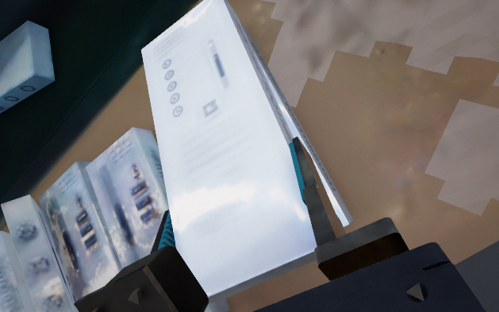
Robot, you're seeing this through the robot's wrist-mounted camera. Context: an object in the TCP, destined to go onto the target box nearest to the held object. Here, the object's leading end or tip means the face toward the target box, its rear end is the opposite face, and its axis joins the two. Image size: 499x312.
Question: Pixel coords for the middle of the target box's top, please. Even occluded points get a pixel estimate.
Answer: (245, 134)
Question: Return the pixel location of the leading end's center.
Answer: (228, 131)
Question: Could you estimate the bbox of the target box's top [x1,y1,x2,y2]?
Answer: [168, 13, 350, 266]
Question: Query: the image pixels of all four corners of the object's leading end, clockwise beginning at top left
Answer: (163, 67), (236, 13), (345, 248), (215, 302)
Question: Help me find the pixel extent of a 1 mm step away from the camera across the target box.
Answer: 1.0
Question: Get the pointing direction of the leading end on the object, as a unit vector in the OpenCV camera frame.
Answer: [0.46, 0.32, 0.83]
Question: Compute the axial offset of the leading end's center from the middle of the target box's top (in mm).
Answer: 47 mm
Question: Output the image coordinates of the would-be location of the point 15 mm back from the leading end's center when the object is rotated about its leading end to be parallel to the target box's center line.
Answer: (217, 129)
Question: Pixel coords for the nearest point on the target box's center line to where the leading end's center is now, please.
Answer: (219, 127)
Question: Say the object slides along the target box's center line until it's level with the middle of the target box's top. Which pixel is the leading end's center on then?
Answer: (253, 138)
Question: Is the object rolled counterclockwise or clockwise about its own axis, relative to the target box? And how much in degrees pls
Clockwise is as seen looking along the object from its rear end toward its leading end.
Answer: clockwise, 1 degree
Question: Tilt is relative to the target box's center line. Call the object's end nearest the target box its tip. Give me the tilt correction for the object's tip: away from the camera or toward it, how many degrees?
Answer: Away from the camera, 9°
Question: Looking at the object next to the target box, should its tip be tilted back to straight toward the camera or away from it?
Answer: Its tip should be tilted back away from the camera.
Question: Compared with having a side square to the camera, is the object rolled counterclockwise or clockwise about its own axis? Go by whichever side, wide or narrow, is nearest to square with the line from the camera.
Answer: clockwise
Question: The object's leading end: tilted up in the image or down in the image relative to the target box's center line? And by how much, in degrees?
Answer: down, 14 degrees
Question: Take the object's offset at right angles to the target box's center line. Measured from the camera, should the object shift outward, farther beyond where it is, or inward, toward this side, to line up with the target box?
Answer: Outward
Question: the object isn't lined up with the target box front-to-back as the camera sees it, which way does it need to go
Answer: back, away from the camera
